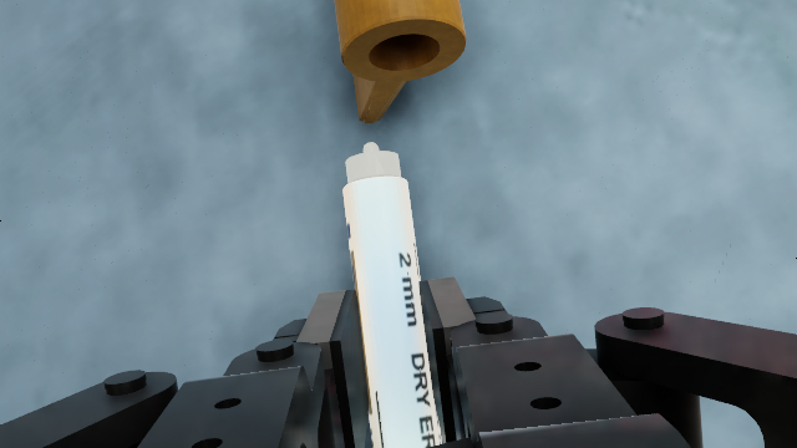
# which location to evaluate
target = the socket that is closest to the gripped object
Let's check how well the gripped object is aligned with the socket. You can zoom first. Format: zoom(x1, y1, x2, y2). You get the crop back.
zoom(210, 0, 630, 420)
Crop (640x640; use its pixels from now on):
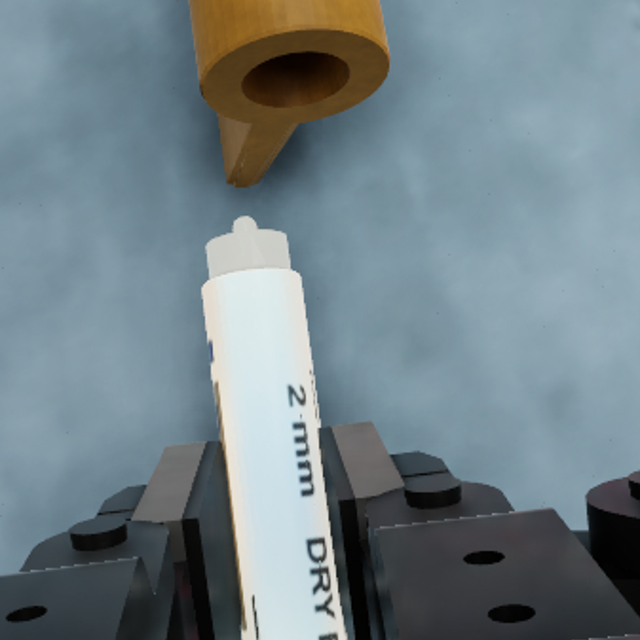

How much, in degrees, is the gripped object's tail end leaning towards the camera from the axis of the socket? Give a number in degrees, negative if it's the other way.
-5

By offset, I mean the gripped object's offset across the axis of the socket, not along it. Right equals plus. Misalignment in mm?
-9.6 mm

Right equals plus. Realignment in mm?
9.6 mm

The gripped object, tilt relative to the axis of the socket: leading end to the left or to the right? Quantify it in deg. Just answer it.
1° right

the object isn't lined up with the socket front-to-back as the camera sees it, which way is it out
back, away from the camera

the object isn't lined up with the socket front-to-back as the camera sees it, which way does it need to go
forward, toward the camera

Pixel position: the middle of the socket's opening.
(295, 80)

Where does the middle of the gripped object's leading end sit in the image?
(243, 216)

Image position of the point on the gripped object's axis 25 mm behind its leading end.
(266, 400)

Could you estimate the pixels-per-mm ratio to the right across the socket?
7.5

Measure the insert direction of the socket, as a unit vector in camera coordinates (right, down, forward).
[-0.14, -0.95, 0.27]

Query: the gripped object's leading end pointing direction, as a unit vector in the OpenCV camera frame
[-0.12, -0.98, 0.18]

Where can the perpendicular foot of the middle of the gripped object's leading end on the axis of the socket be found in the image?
(313, 193)
